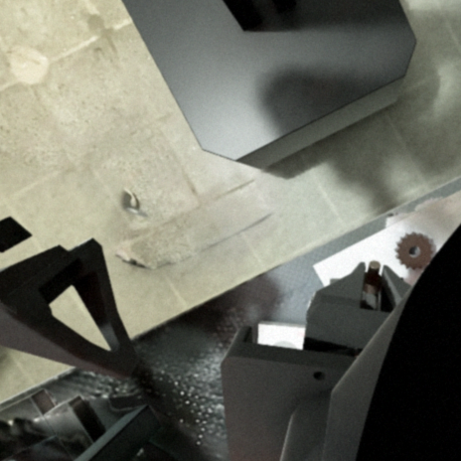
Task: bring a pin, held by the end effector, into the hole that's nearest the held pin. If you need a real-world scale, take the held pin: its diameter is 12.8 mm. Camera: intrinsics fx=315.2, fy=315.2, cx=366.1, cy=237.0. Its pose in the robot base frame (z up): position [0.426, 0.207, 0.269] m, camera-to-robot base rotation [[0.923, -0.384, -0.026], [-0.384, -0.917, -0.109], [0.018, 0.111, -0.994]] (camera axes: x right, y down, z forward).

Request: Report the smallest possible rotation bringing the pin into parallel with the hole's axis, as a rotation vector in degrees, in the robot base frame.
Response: [-1, 0, 1]
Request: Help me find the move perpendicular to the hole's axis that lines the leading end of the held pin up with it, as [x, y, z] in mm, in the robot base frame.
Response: [0.7, 1.6, -2.8]
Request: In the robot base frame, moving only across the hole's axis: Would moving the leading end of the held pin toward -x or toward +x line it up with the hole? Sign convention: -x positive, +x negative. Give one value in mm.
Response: -0.7
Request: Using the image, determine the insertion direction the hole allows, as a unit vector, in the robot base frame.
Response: [-0.43, -0.74, -0.52]
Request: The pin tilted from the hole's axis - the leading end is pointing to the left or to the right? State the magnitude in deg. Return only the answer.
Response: Left, 1 deg
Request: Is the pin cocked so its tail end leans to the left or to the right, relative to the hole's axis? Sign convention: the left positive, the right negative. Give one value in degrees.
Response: -1
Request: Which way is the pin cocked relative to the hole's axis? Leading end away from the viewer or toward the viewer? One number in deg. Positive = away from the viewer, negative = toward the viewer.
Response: 0
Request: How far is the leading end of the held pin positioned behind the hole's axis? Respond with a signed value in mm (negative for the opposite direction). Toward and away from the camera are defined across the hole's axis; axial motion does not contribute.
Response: -3.2
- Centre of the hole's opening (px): [366, 301]
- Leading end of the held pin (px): [370, 286]
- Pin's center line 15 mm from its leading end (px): [373, 269]
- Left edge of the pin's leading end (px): [360, 284]
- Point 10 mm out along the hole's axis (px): [368, 291]
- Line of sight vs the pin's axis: 43 deg
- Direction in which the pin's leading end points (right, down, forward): [-0.13, 0.78, 0.62]
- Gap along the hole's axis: 18.6 mm
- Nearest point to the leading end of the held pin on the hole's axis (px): [370, 282]
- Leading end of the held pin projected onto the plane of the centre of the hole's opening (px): [366, 305]
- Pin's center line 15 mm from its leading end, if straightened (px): [373, 269]
